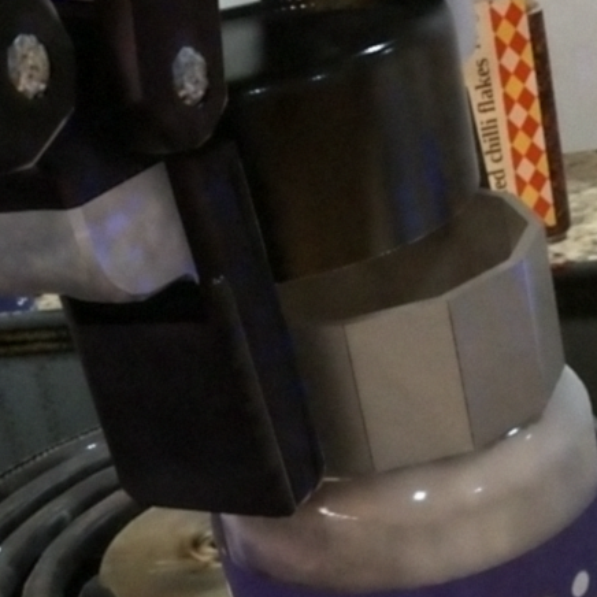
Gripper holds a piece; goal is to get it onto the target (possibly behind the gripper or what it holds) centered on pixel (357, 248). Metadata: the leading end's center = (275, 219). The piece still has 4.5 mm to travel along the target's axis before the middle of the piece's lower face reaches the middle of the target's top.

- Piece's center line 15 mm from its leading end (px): (247, 90)
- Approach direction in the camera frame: [0.24, 0.91, 0.33]
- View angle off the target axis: 69°
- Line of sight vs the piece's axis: 70°
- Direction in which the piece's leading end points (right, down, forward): [0.23, 0.91, 0.34]
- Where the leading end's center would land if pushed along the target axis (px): (283, 256)
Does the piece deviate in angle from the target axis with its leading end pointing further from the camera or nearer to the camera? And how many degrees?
1° further
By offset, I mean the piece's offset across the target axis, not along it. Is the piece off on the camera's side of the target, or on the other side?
the other side
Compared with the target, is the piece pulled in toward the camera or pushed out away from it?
Pushed out
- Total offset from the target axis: 8 mm
